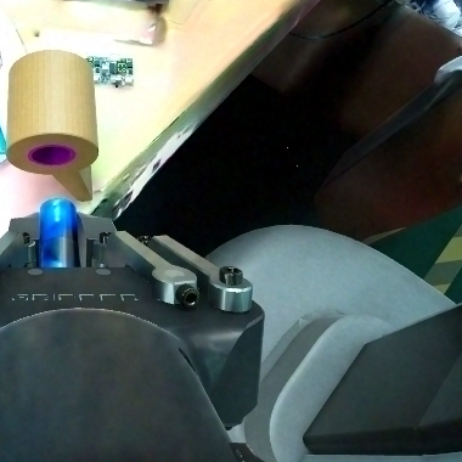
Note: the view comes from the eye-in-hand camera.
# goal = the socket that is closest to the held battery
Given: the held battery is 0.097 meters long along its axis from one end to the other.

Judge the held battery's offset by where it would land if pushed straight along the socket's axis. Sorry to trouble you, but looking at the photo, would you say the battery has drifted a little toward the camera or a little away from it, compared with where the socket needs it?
toward
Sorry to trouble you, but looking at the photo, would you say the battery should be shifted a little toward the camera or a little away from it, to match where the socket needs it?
away
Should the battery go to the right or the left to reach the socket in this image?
The left
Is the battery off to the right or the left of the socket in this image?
The right
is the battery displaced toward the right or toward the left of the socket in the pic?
toward the right
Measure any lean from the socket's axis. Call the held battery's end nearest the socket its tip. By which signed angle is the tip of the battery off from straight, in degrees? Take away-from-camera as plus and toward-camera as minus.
+14.6°
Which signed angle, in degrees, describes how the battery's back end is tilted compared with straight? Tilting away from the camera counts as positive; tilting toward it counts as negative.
-14.6°
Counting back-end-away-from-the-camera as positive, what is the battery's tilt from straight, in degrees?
-14.6 degrees
